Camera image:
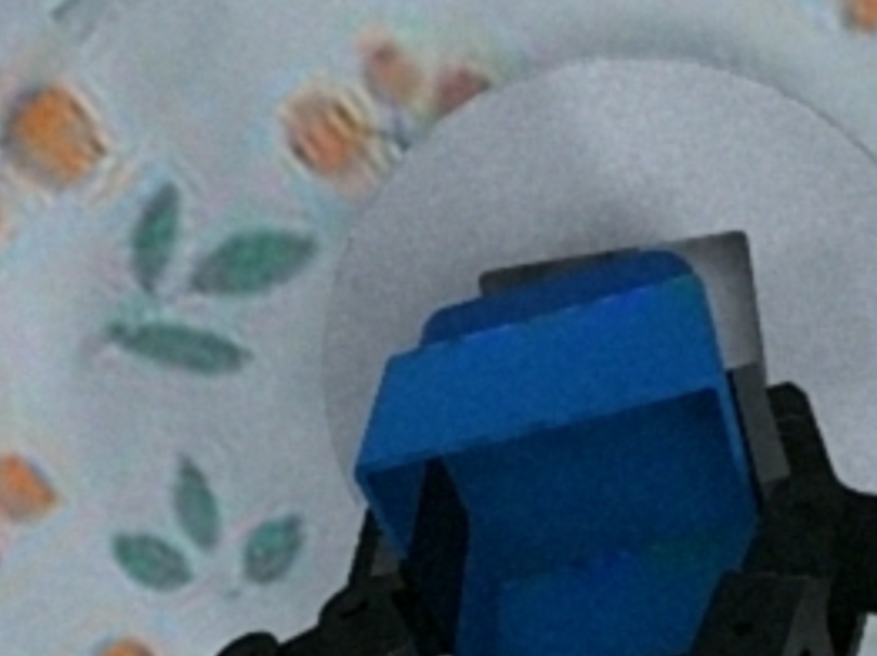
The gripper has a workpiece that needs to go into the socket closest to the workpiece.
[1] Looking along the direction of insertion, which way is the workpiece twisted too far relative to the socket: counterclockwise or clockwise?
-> counterclockwise
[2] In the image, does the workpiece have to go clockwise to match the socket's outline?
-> Yes.
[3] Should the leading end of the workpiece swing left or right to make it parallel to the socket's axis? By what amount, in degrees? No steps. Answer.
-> right, 6°
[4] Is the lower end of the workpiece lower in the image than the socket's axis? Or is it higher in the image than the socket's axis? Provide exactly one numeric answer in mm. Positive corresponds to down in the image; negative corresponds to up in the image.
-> -0.1
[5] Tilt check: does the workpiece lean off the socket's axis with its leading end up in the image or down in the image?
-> up
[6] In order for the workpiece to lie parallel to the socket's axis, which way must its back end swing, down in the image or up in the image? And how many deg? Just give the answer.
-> up, 22°
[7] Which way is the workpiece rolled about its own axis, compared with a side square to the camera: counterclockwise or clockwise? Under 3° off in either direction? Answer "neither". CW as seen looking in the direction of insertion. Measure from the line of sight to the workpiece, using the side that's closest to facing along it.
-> counterclockwise
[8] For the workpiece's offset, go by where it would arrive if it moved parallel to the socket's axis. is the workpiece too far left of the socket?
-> yes
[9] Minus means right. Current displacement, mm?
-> 8.7 mm
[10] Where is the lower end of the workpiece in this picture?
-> (586, 396)
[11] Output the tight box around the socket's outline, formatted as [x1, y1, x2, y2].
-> [476, 227, 784, 530]
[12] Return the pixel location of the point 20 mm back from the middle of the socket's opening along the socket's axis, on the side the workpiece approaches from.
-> (625, 402)
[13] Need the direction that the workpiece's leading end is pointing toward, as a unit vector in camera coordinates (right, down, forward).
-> [-0.02, -0.53, 0.85]
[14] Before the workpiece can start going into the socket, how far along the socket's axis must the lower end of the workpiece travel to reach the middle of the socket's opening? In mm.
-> Can't tell exactly from nearly end-on: about 0 to 18 mm. A side view would settle it.
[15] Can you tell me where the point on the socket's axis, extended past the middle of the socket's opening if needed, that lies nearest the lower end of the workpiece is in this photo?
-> (627, 397)
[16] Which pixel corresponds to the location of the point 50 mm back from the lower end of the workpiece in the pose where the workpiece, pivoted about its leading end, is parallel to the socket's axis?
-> (557, 452)
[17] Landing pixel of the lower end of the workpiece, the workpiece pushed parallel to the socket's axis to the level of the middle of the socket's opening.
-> (593, 384)
